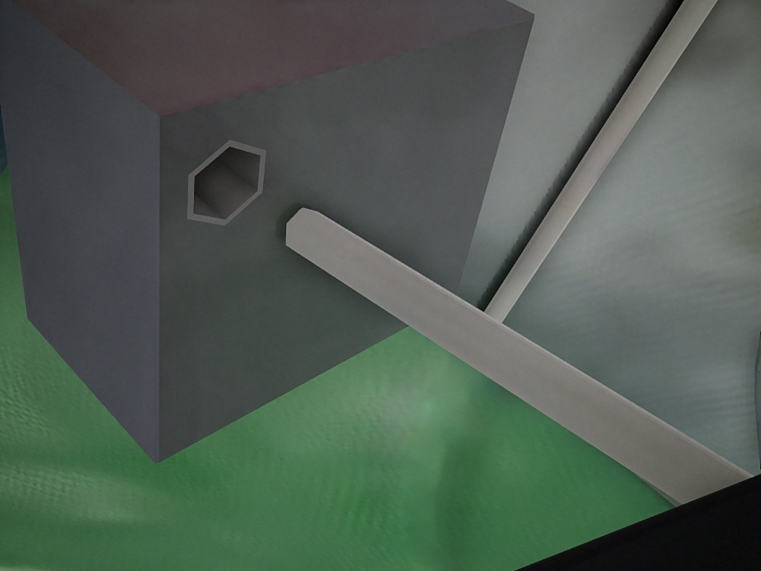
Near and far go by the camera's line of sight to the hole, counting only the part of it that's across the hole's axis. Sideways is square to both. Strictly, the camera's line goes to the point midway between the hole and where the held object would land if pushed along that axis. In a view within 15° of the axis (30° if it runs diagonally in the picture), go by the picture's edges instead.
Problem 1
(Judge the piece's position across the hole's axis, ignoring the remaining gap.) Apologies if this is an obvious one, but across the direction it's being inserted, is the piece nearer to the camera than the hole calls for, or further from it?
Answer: further

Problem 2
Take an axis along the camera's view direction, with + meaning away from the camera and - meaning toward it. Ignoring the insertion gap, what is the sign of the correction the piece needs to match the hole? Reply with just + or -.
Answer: -

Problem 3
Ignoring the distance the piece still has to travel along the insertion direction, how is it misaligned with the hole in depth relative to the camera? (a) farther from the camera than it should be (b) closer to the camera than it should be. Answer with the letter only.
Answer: a

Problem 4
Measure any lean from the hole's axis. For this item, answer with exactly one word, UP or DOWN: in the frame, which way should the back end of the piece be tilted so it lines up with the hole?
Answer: DOWN

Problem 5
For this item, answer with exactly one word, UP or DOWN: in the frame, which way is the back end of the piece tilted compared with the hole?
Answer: UP

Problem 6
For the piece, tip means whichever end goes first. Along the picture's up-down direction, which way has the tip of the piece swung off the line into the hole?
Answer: Downward
